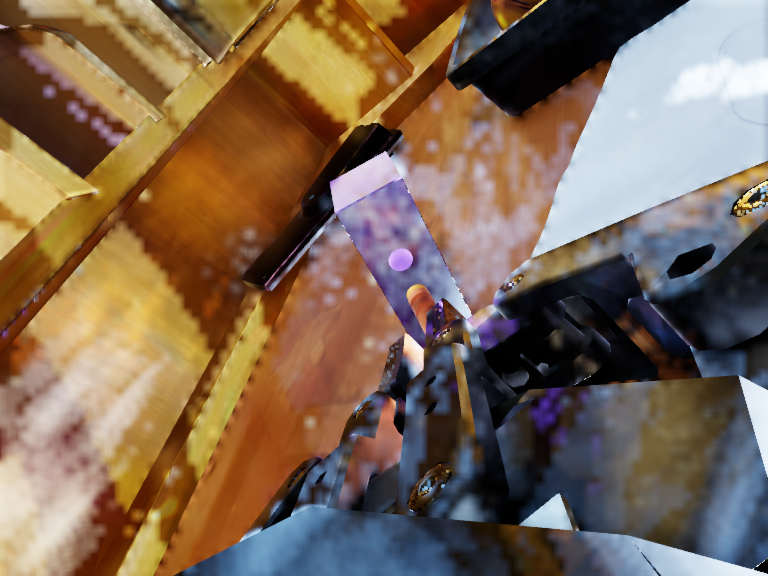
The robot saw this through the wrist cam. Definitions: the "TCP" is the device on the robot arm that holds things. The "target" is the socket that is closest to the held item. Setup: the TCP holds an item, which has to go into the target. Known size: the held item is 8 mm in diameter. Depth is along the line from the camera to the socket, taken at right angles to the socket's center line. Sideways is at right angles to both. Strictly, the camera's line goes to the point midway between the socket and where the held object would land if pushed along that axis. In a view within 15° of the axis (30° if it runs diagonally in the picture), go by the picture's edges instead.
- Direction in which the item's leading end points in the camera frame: [-0.24, -0.52, 0.82]
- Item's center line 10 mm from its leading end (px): (425, 308)
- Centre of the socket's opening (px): (400, 259)
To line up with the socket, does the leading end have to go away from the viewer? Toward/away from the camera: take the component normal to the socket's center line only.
No
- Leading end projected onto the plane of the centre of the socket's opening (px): (409, 276)
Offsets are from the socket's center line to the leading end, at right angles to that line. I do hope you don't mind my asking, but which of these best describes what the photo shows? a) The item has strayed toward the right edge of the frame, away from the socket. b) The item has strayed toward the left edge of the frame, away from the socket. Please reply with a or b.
a
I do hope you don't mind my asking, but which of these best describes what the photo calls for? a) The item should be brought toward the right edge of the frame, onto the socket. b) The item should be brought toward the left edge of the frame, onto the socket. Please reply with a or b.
b
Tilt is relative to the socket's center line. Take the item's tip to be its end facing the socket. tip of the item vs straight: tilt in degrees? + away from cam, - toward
-7°
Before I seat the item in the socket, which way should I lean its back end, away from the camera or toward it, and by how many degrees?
Toward the camera, by 7 degrees.
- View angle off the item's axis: 37°
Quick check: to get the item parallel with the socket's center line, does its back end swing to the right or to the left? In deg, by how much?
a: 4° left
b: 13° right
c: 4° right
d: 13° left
a
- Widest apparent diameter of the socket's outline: 24 px
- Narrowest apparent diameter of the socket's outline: 22 px
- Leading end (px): (416, 293)
